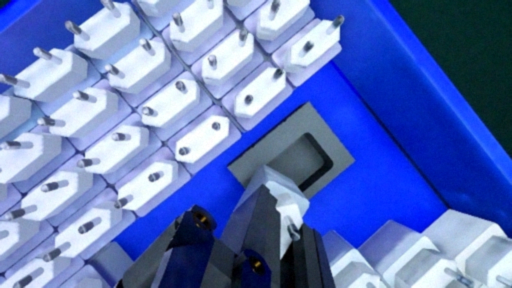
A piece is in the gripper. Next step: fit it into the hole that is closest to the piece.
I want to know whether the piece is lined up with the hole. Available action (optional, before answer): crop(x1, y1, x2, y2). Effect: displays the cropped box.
crop(120, 68, 340, 288)
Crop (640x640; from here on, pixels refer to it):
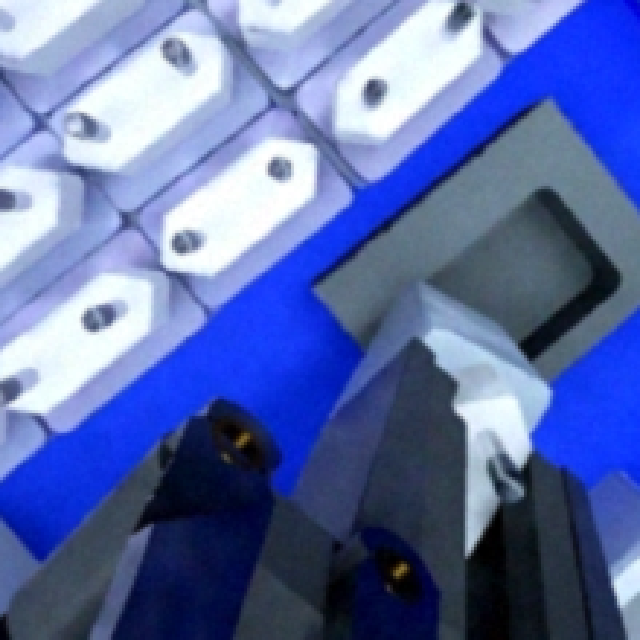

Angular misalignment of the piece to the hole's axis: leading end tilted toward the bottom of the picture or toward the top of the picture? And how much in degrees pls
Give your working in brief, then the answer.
Leading end at x=416, y=378
50 mm back along its center line: x=446, y=468
If it were straight, that would be at x=451, y=432
The difference has a component of 36.3 px toward the bottom of the picture
At about 6.2 px/mm, that's 36.3 / 6.2 = 5.9 mm
Its rear end leans asin(5.9 / 50) = 7° that way, so its leading end points toward the top of the picture
=> 7 degrees up

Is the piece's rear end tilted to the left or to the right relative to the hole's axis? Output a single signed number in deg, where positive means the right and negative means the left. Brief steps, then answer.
Leading end at x=416, y=378
50 mm back along its center line: x=446, y=468
If it were straight, that would be at x=451, y=432
The difference has a component of 5.1 px to the left
At about 6.16 px/mm, that's 5.1 / 6.16 = 0.8 mm
Its rear end leans asin(0.8 / 50) = 1° that way, so its leading end points to the right
=> -1

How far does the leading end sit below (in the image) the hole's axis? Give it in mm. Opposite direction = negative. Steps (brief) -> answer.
Leading end at x=416, y=378, hole at x=515, y=291
Gap along the axis ≈ 2.8 mm
Pushed straight in, it lands at x=415, y=375
Its miss has a component of 83.4 px toward the bottom of the picture
Scale that way ≈ 4.59 px/mm
Offset = 83.4 / 4.59 = 18.2 mm
=> 18.2

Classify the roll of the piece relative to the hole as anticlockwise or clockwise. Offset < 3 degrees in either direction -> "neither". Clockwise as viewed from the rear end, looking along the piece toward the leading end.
anticlockwise

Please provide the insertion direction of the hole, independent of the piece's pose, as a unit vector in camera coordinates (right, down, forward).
[-0.09, -0.01, 1.00]

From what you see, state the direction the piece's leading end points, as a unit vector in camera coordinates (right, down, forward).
[-0.07, -0.13, 0.99]

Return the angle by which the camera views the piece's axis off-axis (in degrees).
18

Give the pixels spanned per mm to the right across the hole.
4.5

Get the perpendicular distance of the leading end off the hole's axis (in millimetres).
28.6
